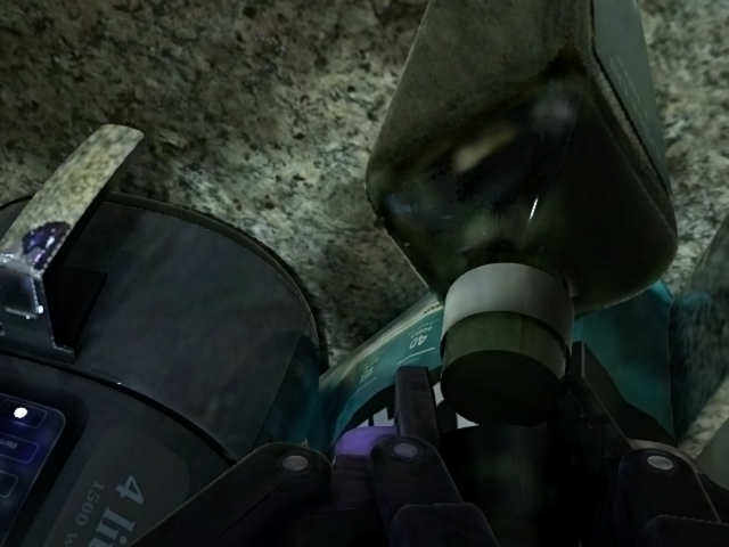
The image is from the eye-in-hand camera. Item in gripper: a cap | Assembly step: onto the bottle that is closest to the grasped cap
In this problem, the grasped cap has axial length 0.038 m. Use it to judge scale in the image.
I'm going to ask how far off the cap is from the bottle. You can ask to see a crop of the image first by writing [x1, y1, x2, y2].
[350, 197, 700, 547]
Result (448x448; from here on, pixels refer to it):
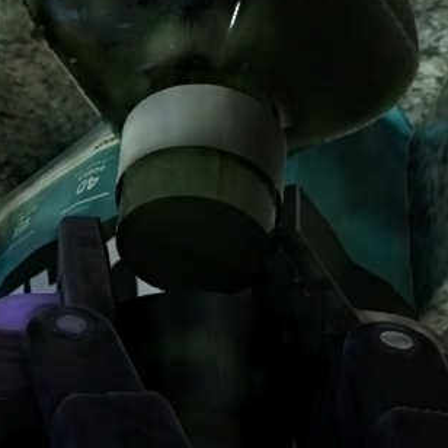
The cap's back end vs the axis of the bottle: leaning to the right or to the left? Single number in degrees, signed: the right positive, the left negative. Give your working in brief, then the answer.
Leading end at (185, 329)
10 mm back along its center line: (189, 389)
If it were straight, that would be at (180, 382)
The difference has a component of 9.4 px to the right
At about 6.48 px/mm, that's 9.4 / 6.48 = 1.5 mm
Its back end leans asin(1.5 / 10) = 9° that way, so its leading end points to the left
So: +9
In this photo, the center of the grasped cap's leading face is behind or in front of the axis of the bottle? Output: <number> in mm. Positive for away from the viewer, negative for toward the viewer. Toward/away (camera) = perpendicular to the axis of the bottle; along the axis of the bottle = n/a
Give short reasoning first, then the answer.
Leading end at (185, 329), bottle at (192, 249)
Gap along the axis ≈ 15.2 mm
Pushed straight on, it lands at (192, 257)
Its miss has a component of 8.2 px away from the viewer
Scale that way ≈ 3.69 px/mm
Offset = 8.2 / 3.69 = 2.2 mm
So: +2.2
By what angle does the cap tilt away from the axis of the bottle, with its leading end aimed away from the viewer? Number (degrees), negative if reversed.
-14
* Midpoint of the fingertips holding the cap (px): (174, 267)
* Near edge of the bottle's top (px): (197, 195)
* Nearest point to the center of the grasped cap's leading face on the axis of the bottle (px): (185, 321)
